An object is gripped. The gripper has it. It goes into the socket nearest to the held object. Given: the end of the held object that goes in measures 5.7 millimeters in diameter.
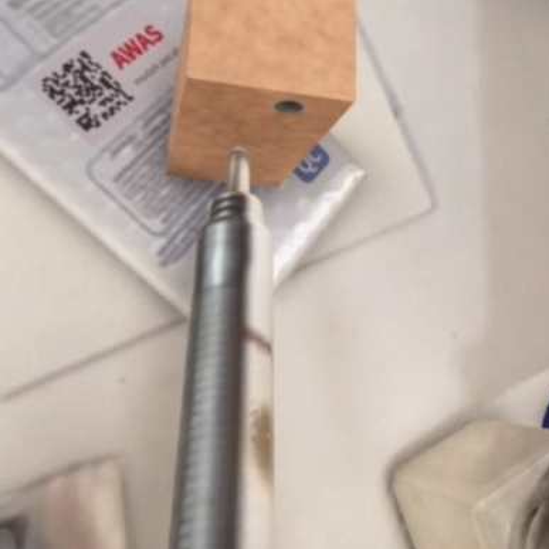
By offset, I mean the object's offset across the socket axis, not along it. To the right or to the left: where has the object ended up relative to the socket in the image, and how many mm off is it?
To the left, 11 mm
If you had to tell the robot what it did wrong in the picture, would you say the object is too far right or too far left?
I'd say it's too far left.
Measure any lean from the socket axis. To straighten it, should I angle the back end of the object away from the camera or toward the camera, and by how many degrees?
Away from the camera, 23.6 degrees
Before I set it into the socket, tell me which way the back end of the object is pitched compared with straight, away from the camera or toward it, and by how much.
Toward the camera by 23.6°
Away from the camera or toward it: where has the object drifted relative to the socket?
Away from it
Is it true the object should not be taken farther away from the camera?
Yes
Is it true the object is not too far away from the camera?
No
